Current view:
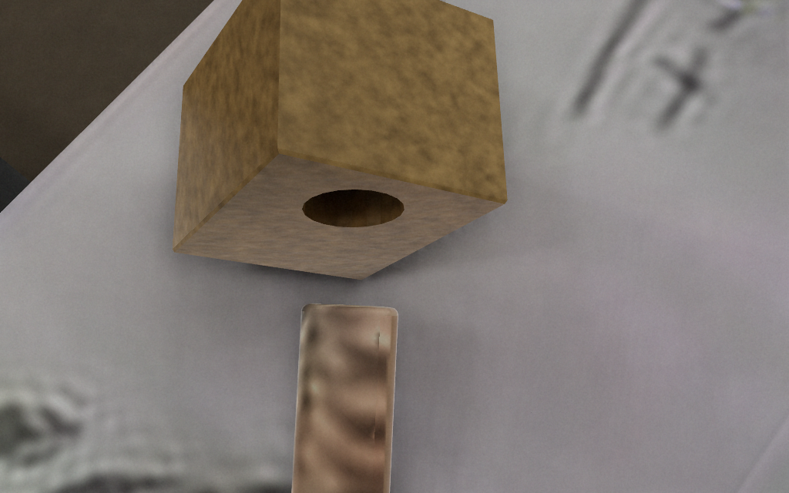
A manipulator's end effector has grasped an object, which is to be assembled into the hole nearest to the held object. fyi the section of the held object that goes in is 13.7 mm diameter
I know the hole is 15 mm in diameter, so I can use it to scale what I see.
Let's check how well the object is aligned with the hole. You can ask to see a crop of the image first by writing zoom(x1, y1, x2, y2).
zoom(140, 63, 570, 493)
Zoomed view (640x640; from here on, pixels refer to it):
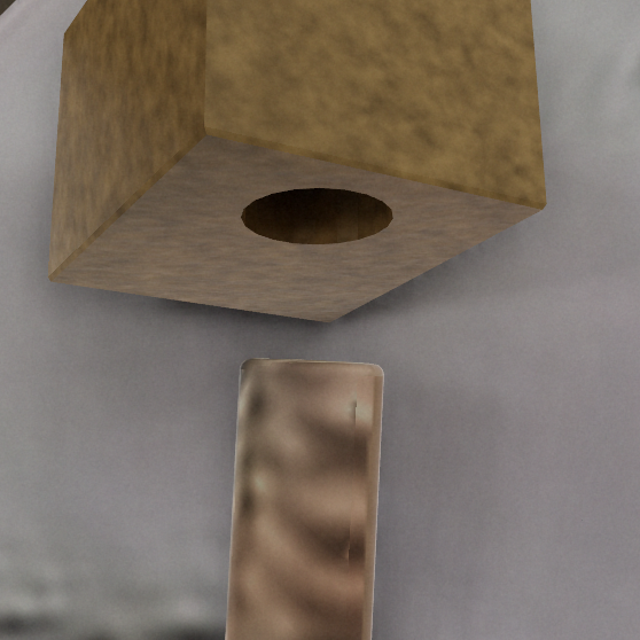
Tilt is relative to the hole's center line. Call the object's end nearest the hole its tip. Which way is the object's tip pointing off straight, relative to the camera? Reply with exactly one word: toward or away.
toward
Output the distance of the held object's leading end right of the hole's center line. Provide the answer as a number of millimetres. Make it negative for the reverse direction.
-0.6
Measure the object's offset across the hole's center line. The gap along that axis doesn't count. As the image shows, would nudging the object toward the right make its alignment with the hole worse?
No
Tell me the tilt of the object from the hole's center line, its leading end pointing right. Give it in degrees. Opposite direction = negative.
3.6
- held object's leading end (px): [312, 361]
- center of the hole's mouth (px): [317, 217]
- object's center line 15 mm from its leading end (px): [304, 519]
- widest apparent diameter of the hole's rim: 151 px
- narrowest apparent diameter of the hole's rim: 56 px
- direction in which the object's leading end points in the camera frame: [0.05, -1.00, 0.06]
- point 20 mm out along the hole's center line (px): [319, 414]
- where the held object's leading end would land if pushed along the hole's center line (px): [311, 216]
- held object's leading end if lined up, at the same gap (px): [319, 361]
